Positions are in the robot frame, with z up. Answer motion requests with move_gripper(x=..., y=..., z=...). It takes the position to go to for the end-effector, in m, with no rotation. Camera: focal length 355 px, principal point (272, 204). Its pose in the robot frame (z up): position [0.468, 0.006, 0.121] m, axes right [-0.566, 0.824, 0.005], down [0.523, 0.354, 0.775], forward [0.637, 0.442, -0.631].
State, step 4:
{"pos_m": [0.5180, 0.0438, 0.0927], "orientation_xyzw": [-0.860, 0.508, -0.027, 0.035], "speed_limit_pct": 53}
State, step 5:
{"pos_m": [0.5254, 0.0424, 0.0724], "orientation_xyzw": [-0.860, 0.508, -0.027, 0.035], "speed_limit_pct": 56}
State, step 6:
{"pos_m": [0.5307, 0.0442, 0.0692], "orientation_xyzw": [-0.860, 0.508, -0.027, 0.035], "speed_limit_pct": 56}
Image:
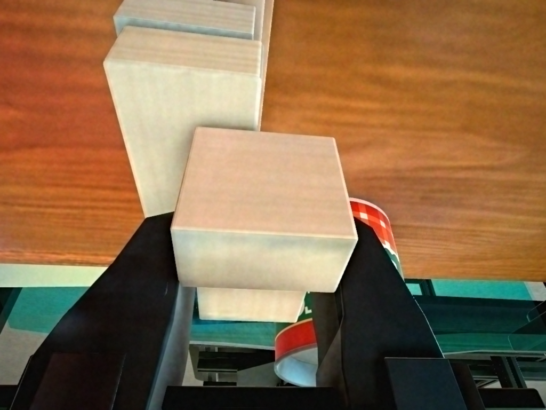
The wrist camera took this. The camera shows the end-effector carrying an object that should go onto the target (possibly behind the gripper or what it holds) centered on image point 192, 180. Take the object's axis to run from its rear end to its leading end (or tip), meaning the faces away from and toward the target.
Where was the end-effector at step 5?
[0.5254, 0.0424, 0.0724]
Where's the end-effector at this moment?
[0.5307, 0.0442, 0.0692]
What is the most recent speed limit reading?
56%
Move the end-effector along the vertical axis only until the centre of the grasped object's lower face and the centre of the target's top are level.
move_gripper(x=0.5307, y=0.0442, z=0.0644)
